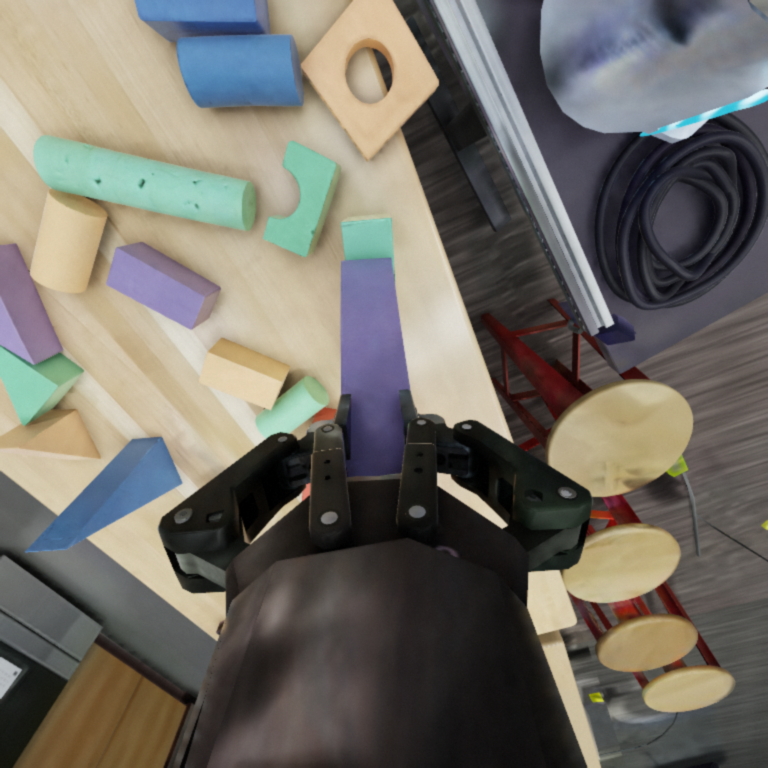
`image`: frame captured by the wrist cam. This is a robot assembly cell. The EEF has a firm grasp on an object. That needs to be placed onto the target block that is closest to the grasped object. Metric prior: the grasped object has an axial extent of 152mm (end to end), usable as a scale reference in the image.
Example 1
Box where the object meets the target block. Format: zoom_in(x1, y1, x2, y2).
zoom_in(150, 70, 580, 500)
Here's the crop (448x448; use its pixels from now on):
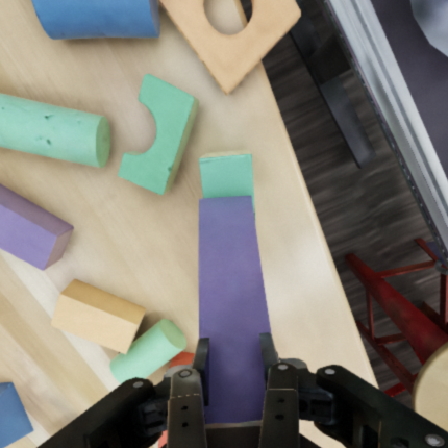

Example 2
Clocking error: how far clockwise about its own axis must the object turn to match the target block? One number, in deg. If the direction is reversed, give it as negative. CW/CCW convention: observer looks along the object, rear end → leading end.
-1

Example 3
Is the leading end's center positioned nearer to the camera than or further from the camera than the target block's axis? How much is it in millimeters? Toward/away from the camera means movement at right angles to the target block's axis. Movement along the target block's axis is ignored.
Nearer, 11.8 mm
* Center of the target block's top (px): (234, 263)
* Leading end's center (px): (229, 248)
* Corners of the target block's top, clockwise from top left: (197, 158), (252, 153), (262, 345), (219, 348)
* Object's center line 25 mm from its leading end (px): (228, 258)
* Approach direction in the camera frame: [-0.02, -0.47, 0.88]
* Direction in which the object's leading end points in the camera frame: [-0.02, -0.47, 0.88]

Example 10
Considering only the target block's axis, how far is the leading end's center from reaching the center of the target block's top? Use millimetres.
Can't tell exactly from this far: probably 0 to 24 mm. A closer look would help.
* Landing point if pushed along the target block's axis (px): (229, 247)
